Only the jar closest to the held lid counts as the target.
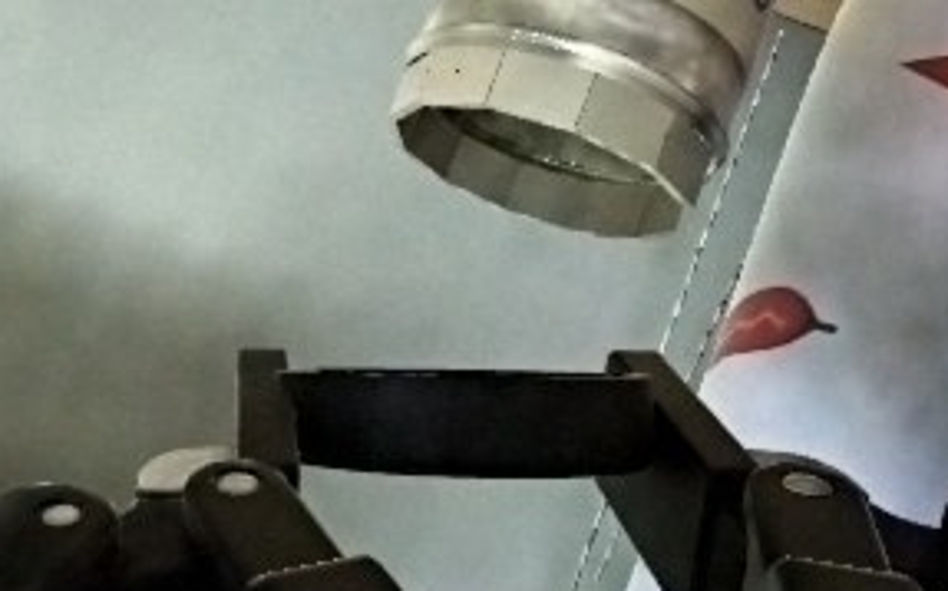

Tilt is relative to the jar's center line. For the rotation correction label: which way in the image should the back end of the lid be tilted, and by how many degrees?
Left, 21°

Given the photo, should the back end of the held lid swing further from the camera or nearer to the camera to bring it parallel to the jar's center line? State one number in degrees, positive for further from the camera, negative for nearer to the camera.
-9

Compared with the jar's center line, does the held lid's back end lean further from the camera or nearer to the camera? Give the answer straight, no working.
Further
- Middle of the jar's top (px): [534, 175]
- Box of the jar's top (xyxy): [387, 100, 692, 241]
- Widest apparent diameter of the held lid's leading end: 378 px
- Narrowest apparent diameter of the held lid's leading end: 6 px
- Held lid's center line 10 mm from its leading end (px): [457, 445]
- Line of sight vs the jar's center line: 72°
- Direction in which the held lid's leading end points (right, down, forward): [0.01, -1.00, 0.07]

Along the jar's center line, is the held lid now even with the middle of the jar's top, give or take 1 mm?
No
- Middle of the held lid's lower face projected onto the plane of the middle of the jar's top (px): [533, 175]
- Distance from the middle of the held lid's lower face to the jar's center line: 0.2 mm
